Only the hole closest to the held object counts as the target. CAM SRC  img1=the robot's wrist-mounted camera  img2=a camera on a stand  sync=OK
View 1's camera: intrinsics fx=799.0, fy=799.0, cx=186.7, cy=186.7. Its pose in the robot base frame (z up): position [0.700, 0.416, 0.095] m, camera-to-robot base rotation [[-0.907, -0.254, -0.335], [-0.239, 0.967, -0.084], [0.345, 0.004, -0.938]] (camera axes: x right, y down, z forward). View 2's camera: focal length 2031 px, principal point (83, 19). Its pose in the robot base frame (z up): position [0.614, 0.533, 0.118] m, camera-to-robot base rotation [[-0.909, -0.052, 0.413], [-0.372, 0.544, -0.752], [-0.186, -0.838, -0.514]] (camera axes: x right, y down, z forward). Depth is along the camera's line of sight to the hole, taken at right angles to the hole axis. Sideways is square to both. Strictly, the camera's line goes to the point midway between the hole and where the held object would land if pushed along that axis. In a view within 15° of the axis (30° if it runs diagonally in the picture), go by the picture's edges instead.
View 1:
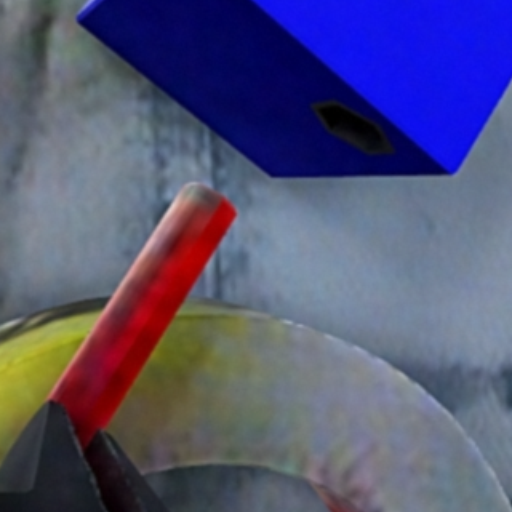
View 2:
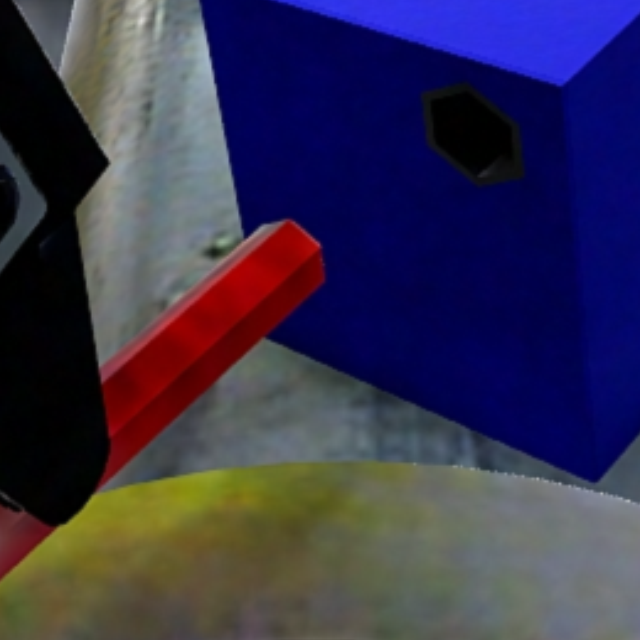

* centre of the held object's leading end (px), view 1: (212, 195)
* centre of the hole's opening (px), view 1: (352, 128)
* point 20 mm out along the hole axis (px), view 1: (259, 275)
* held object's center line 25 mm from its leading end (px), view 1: (90, 389)
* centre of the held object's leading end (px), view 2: (297, 249)
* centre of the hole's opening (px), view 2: (472, 135)
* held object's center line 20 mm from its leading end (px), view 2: (143, 387)
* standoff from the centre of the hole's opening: 15.0 mm
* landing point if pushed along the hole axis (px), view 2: (402, 155)
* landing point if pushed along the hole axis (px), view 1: (282, 90)
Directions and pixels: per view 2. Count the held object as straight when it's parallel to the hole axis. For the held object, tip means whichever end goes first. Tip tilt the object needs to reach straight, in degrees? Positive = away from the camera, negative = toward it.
-2°
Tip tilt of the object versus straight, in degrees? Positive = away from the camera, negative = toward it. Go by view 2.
+2°
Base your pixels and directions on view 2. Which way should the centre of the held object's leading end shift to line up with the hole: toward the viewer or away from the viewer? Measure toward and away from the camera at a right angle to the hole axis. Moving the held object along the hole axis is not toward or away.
toward
